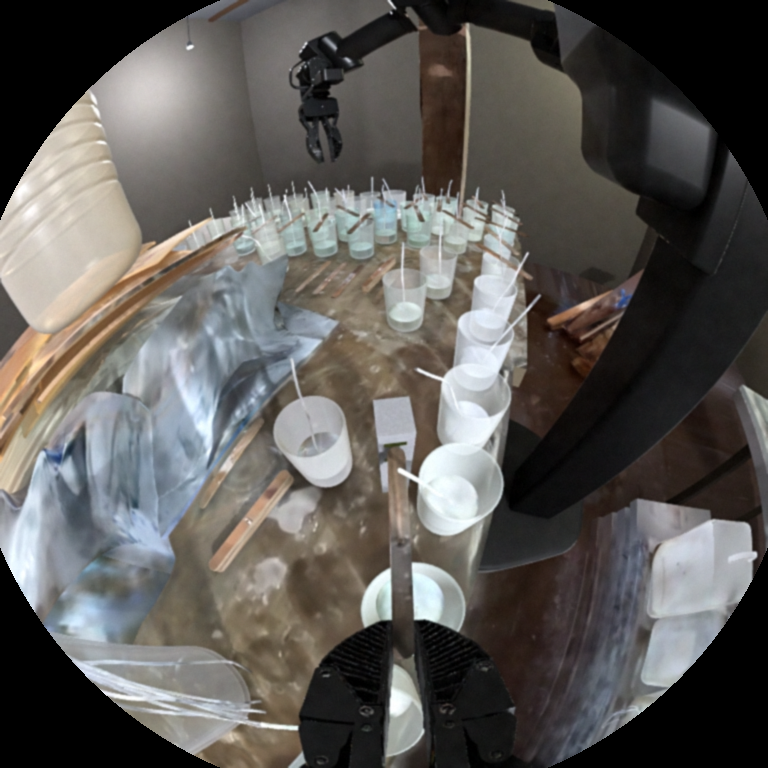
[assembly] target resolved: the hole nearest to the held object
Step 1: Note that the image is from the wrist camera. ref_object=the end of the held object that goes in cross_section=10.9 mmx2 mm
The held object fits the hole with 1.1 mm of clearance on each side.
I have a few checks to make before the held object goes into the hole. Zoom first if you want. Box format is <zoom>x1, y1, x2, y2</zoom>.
<zoom>350, 410, 450, 510</zoom>
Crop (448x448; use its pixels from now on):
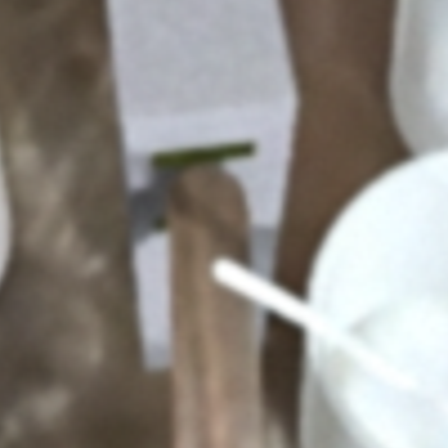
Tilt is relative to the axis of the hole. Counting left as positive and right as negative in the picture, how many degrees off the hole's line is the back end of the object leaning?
5°
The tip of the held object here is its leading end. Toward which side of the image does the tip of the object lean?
Right
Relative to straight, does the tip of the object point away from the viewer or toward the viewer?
away
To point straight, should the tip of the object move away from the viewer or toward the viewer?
toward
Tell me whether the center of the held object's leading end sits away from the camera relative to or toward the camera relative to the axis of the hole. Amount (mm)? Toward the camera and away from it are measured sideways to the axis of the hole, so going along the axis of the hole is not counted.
away, 2.5 mm
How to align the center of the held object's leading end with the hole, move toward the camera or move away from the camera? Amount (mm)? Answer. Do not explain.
toward, 2.5 mm
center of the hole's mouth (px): [204, 154]
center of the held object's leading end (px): [205, 167]
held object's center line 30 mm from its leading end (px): [214, 368]
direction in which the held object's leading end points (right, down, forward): [-0.02, -0.73, 0.68]
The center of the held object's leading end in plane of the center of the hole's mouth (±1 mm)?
yes
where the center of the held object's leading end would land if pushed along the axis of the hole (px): [204, 163]
